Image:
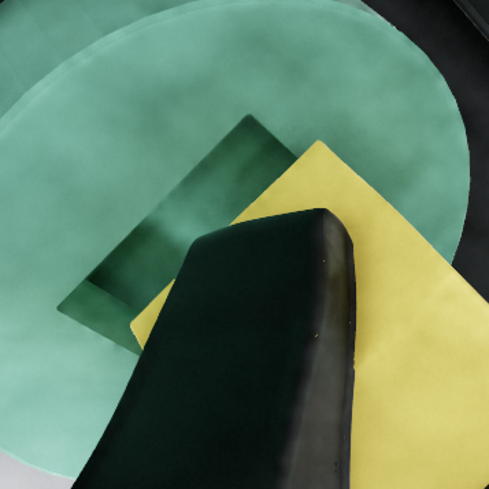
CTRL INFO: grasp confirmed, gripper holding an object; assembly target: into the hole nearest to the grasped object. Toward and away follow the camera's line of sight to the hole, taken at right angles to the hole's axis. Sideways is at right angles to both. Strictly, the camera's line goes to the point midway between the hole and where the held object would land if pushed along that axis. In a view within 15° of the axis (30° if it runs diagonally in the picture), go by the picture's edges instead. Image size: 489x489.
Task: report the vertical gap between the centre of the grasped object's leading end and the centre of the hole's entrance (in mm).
8 mm

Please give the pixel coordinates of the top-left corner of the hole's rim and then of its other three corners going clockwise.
(247, 111), (385, 239), (222, 402), (54, 309)

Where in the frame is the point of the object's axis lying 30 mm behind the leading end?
(403, 422)

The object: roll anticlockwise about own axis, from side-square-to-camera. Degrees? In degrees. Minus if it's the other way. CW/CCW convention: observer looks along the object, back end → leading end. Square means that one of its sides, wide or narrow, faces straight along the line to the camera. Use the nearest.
8

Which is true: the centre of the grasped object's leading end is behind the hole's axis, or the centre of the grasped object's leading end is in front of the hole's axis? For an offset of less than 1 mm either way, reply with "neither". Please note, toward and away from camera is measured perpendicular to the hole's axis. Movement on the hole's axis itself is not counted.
behind

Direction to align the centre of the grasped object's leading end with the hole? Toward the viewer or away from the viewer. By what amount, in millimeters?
toward, 3 mm

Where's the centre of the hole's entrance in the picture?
(234, 271)

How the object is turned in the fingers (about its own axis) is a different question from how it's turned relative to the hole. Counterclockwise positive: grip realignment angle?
+4°

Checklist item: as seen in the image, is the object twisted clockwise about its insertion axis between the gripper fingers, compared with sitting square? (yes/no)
Yes

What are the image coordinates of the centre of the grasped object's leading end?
(296, 292)

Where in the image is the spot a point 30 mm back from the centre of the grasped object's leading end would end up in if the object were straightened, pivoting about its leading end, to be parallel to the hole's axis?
(407, 430)

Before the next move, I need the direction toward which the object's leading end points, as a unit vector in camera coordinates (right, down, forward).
[-0.51, -0.52, 0.68]

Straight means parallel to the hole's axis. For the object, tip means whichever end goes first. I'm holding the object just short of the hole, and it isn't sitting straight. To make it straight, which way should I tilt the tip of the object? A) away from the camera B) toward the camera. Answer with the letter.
B

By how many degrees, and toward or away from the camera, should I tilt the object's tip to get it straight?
3 degrees, toward the camera.

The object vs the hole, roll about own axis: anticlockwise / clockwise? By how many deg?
clockwise, 1°

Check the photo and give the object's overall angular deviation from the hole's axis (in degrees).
3°
